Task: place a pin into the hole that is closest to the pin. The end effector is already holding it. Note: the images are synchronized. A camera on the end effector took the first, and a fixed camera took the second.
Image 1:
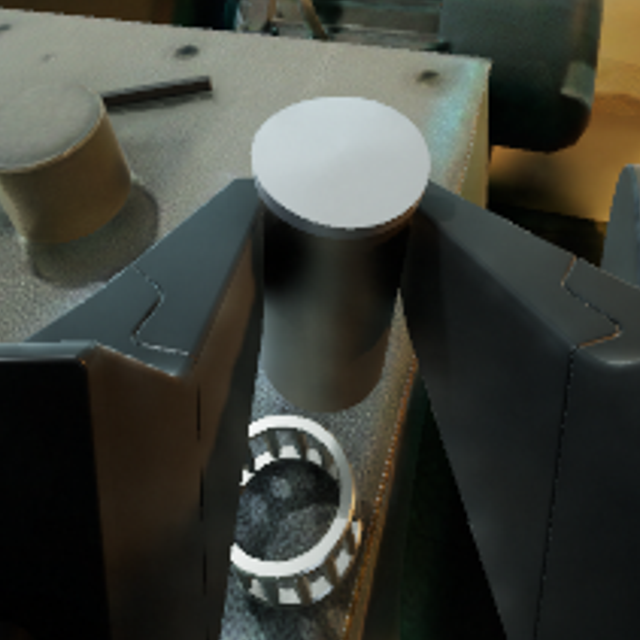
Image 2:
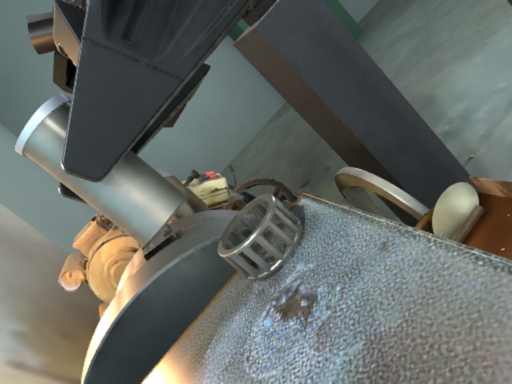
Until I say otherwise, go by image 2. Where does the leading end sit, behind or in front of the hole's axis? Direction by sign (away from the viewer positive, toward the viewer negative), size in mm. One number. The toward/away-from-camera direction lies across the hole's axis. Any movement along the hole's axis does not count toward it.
5.0
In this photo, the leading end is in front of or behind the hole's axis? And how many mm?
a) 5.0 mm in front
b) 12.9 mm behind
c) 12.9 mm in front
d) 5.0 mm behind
d
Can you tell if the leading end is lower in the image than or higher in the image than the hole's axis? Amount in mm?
Lower, 15.0 mm
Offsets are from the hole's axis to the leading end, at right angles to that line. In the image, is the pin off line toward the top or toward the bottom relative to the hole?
Toward the bottom
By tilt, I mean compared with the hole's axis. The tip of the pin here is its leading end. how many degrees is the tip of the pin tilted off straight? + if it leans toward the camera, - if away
+10°
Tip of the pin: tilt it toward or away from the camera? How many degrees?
Away, 10°
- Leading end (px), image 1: [322, 352]
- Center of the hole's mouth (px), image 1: [278, 489]
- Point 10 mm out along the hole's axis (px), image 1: [268, 460]
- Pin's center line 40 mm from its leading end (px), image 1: [337, 184]
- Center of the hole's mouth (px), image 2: [244, 223]
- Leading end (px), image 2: [166, 221]
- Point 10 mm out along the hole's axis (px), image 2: [221, 202]
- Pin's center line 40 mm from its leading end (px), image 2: [58, 135]
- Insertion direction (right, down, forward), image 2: [0.70, 0.65, 0.31]
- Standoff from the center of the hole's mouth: 17.8 mm
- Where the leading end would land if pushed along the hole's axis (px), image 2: [209, 257]
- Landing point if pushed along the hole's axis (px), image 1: [334, 408]
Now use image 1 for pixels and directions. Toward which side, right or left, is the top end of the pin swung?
right
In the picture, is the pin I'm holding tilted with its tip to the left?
Yes
